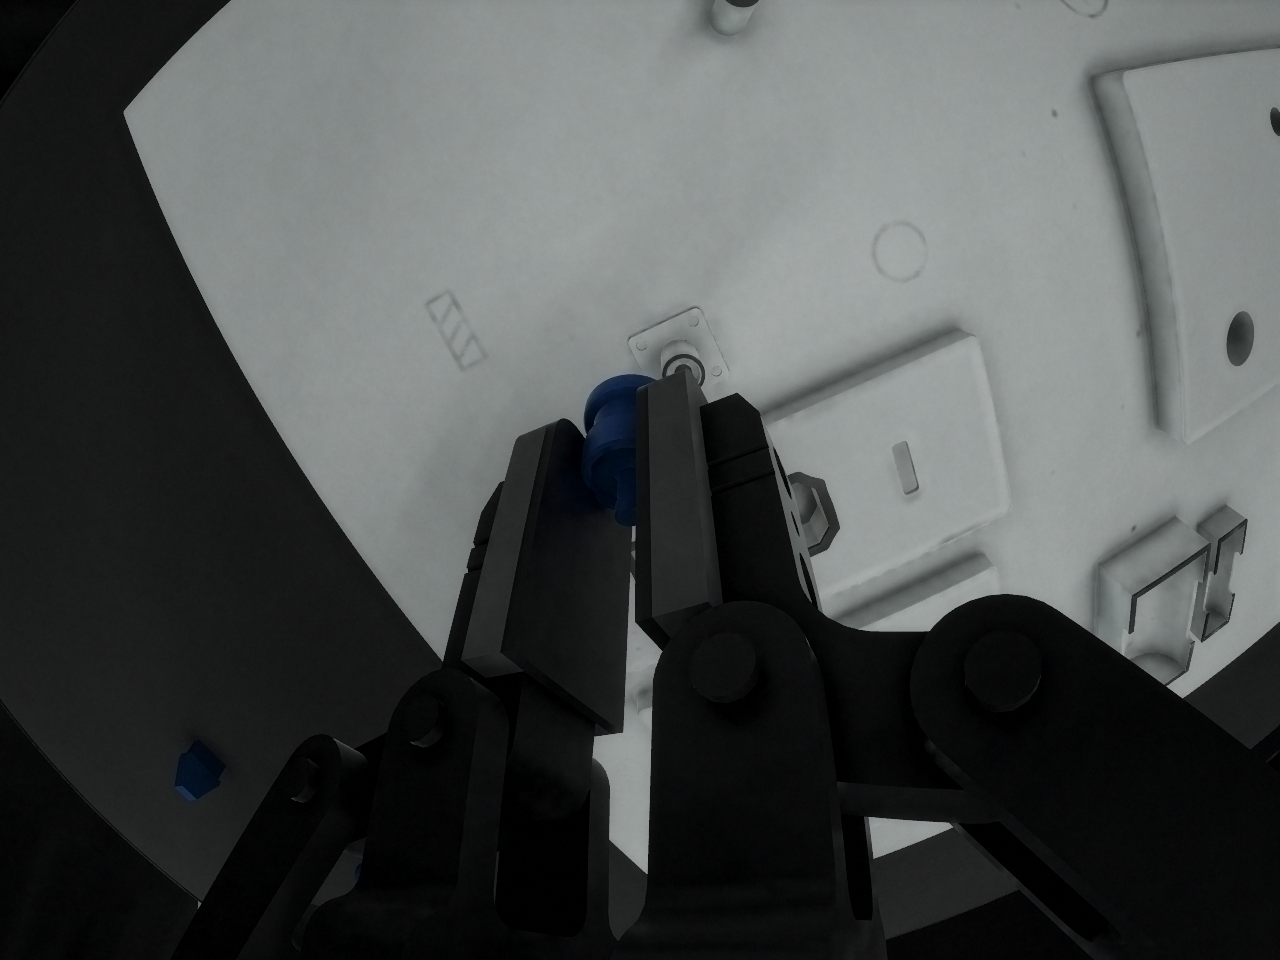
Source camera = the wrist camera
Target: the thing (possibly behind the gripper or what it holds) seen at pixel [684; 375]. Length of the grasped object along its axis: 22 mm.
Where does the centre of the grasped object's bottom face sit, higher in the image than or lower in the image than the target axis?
higher

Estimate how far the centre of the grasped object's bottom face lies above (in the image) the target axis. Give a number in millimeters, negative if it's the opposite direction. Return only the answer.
0.8

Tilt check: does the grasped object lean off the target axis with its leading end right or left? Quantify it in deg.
1° right

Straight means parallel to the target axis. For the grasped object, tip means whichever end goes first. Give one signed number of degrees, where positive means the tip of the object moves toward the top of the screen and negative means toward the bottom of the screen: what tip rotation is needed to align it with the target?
-18

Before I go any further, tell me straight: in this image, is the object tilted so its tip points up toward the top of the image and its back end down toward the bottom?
Yes
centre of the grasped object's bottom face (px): (632, 412)
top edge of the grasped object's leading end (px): (631, 371)
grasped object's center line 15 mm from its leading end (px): (629, 478)

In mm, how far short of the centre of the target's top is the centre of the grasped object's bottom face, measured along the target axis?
Unclear from nearly end-on: probably 23 to 35 mm. A look from the side would help.
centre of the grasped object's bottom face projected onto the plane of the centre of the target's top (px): (634, 371)
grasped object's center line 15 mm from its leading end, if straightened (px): (630, 448)
